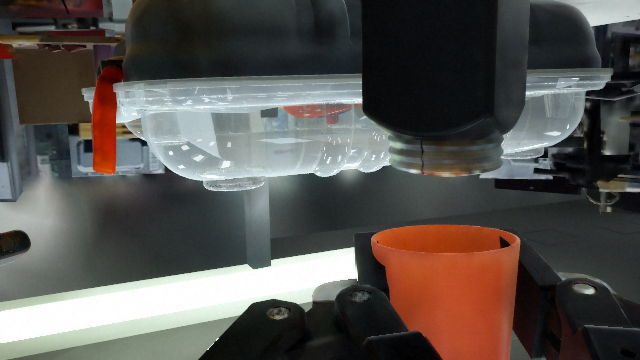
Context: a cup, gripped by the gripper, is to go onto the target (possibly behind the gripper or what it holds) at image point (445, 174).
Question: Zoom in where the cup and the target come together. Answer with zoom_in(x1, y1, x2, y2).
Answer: zoom_in(290, 60, 590, 360)
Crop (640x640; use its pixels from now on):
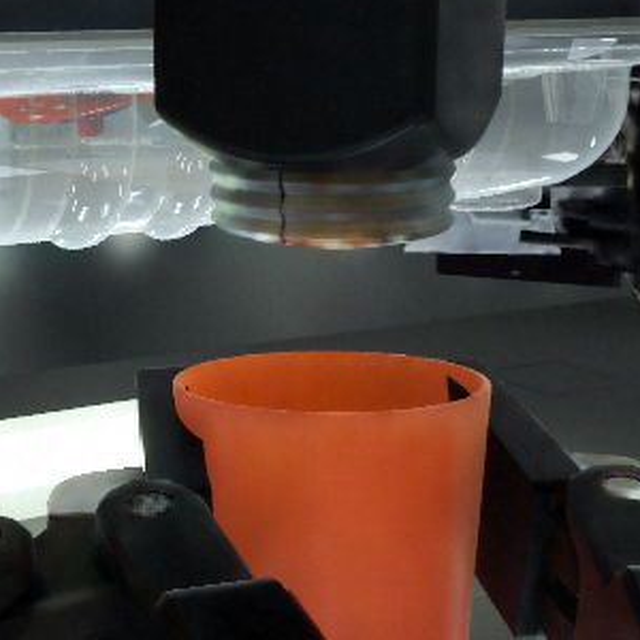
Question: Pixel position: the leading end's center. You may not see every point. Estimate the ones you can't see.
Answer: (327, 375)
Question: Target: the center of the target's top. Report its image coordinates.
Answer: (331, 243)
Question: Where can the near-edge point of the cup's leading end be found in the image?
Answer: (325, 409)
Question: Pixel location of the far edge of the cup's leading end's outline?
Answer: (328, 348)
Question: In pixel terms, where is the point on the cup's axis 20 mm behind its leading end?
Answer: (331, 524)
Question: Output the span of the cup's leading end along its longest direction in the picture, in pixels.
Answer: 318
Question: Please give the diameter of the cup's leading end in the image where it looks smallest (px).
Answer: 61
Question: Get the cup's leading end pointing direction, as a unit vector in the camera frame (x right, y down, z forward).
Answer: [-0.05, -1.00, -0.08]
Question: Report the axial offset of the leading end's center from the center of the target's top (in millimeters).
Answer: 17
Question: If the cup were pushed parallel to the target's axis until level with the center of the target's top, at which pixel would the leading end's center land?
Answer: (329, 246)
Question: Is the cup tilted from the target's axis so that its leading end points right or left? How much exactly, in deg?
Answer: 3° left
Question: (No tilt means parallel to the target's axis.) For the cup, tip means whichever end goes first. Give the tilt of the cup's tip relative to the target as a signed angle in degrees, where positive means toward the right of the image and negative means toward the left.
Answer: -3°
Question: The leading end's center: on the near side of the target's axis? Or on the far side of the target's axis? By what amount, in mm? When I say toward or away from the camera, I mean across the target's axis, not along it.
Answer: 2 mm to the near side
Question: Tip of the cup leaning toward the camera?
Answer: No
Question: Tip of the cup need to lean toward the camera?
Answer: Yes
